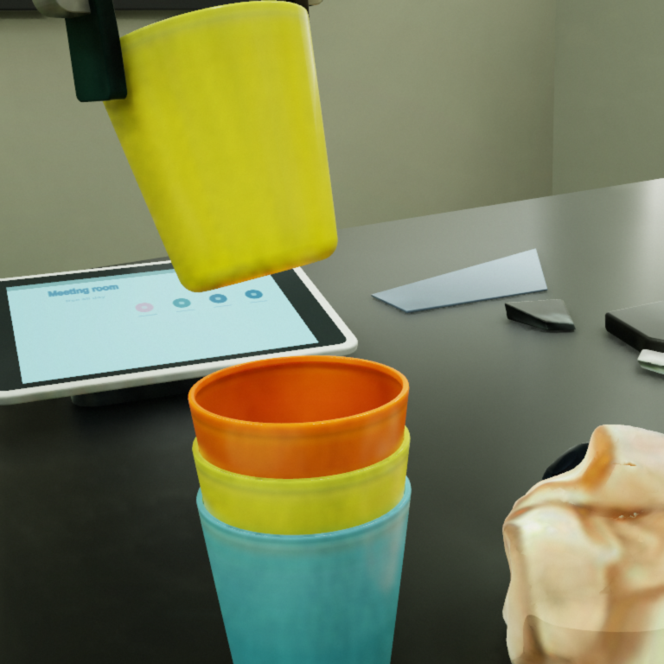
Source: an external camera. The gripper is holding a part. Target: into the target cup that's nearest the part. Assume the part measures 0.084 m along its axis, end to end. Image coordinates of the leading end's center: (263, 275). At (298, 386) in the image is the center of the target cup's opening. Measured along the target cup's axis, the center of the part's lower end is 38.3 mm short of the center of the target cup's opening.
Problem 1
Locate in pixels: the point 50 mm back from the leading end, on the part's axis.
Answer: (225, 137)
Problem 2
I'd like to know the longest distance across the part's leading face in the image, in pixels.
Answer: 148 px
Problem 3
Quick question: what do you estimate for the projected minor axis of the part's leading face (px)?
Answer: 2 px
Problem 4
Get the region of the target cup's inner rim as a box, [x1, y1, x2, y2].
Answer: [194, 356, 401, 422]
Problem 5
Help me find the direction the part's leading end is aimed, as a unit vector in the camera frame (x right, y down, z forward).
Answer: [0.26, 0.96, 0.06]
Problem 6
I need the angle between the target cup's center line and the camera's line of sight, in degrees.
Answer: 72°
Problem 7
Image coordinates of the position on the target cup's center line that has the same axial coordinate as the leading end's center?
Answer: (293, 280)
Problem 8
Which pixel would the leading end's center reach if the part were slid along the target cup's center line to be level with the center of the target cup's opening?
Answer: (269, 379)
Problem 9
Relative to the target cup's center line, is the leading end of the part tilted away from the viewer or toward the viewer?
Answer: Toward
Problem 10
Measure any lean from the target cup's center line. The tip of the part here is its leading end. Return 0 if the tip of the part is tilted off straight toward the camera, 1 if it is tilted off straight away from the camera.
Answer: 0
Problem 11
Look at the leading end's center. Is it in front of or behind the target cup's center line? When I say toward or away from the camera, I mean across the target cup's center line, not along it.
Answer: Behind
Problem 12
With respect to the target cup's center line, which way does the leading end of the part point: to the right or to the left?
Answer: Right
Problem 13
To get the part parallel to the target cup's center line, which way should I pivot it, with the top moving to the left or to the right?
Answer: Right
